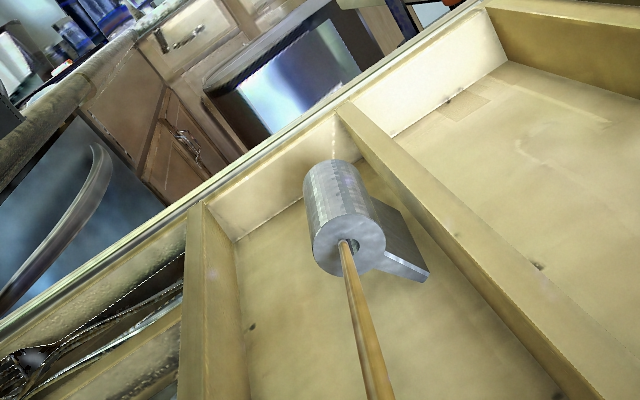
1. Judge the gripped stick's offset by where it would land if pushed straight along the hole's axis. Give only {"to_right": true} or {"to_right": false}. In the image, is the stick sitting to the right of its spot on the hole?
{"to_right": false}
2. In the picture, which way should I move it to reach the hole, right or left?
right
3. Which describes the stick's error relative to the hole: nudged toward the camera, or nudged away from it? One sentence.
It's nudged toward the camera.
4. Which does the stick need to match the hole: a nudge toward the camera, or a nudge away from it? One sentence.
It needs a nudge away from the camera.
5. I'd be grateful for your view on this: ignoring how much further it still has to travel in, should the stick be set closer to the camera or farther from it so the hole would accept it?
farther
